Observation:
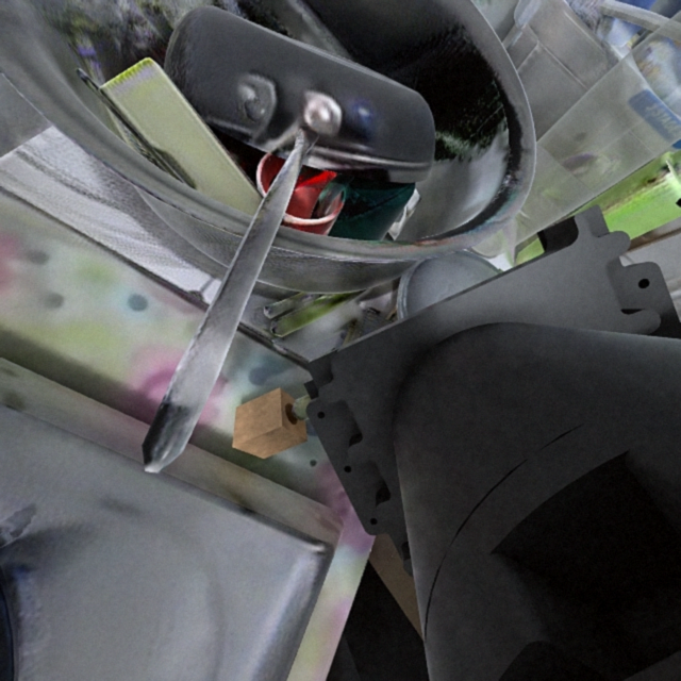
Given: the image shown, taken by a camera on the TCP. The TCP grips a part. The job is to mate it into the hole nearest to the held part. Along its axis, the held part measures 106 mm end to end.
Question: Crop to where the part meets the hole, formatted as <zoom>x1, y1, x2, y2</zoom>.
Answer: <zoom>230, 370, 340, 480</zoom>
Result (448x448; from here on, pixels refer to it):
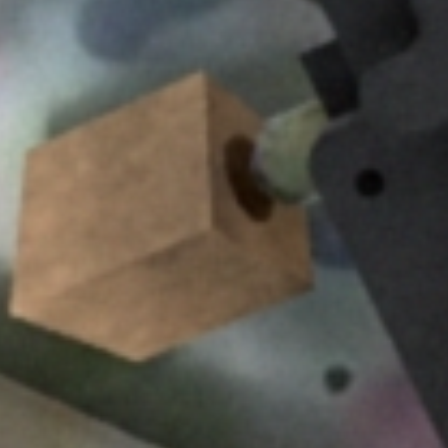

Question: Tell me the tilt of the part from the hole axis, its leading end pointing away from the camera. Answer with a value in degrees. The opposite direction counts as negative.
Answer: -1

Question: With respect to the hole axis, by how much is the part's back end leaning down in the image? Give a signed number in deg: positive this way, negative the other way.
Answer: 0

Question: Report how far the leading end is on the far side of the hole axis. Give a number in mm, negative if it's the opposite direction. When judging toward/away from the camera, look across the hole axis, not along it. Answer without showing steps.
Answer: -2

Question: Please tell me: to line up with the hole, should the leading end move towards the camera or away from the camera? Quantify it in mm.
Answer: away, 2 mm

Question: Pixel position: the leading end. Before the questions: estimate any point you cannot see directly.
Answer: (260, 173)

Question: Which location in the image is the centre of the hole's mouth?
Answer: (249, 177)

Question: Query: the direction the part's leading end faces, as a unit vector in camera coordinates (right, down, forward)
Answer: [-0.90, 0.42, 0.14]

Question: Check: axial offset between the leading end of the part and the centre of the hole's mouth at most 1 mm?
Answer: no

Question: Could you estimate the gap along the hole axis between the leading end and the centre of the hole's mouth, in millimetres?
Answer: 3 mm

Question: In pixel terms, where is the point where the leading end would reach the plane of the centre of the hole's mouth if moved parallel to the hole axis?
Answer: (246, 179)
